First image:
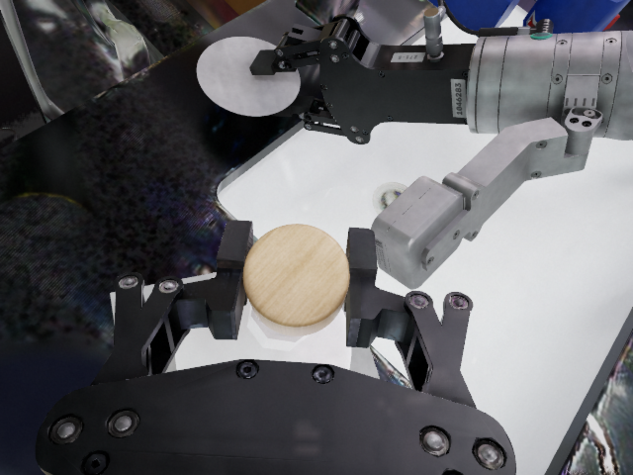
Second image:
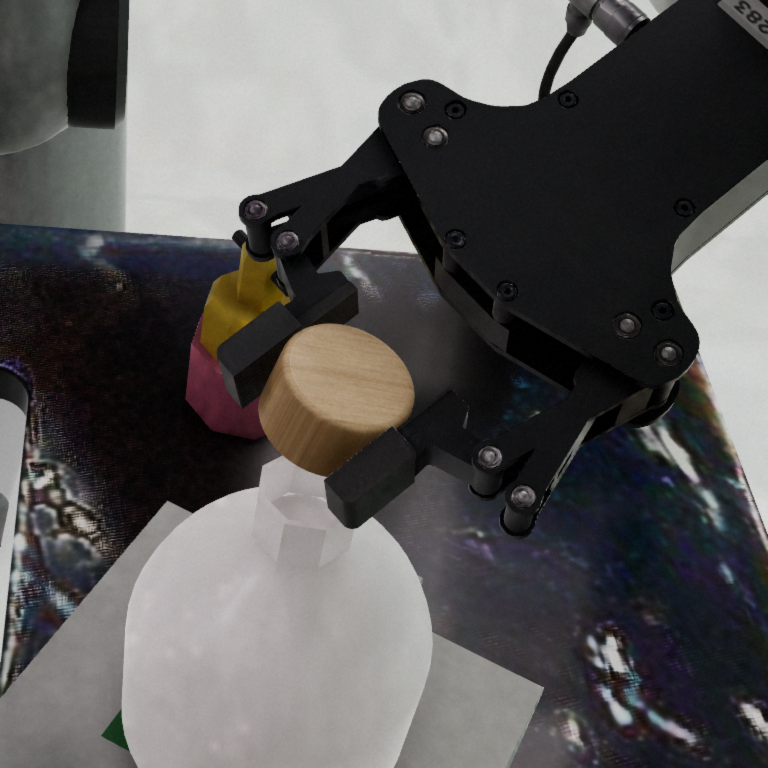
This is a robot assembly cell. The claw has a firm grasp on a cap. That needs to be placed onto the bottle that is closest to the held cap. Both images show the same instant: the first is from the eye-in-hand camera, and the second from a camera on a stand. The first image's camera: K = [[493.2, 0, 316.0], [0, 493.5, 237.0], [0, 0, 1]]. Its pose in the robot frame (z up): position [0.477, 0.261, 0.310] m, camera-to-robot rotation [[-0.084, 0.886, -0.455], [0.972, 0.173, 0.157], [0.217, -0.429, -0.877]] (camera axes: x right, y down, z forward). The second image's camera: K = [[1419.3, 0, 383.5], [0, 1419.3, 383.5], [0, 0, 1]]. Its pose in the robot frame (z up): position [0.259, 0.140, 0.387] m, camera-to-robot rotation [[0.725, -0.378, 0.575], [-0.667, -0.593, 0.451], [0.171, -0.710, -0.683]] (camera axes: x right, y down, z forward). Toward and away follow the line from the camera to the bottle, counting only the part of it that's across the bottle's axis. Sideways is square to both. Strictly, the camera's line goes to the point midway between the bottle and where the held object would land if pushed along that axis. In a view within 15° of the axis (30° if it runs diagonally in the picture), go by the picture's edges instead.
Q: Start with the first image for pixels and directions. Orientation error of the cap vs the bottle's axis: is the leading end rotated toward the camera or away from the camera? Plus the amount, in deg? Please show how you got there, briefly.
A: Leading end at (297,287)
10 mm back along its center line: (296,278)
If it were straight, that would be at (303,275)
The difference has a component of 5.1 px toward the camera
At about 3.18 px/mm, that's 5.1 / 3.18 = 1.6 mm
Its upper end leans asin(1.6 / 10) = 9° that way, so its leading end points away from the camera
Answer: 9° away

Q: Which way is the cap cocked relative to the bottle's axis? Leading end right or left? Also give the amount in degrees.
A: 8° right

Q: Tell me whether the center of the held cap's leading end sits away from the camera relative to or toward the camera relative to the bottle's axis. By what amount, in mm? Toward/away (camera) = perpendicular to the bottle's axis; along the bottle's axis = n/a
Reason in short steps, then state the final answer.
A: The first image: leading end at (297,287), bottle at (285,307)
The second image: leading end at (323,423), bottle at (309,488)
Let g be the gap along the axis, d the offset away from the first image's camera, and s the offset to the right in the first image
s ≈ 0.2 mm
In the first image it looks 7.0 mm out along the axis: 0.34 g + 0.94 d = 7.0
In the second image it looks 14.4 mm out along the axis: 0.67 g - 0.35 d + 0.65 s = 14.4
Solving: g = 21.2 mm, d = -0.2 mm
Answer: 0.2 mm toward

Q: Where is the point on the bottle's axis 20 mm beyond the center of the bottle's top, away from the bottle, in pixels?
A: (296,288)

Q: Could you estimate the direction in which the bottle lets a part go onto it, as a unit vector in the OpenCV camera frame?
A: [-0.22, 0.43, 0.88]

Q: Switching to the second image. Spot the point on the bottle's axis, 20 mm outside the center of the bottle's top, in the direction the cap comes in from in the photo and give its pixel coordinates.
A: (322,427)

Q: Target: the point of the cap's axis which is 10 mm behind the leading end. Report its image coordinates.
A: (339,394)

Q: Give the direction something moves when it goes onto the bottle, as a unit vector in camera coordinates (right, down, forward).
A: [-0.17, 0.71, 0.68]

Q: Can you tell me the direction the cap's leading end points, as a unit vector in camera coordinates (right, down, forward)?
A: [-0.36, 0.63, 0.69]

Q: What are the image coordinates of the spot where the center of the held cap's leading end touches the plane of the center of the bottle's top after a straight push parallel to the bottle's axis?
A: (310,488)

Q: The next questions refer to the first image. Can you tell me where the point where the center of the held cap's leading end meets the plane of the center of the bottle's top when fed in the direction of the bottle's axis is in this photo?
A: (285,308)

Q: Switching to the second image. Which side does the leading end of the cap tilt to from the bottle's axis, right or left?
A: Left
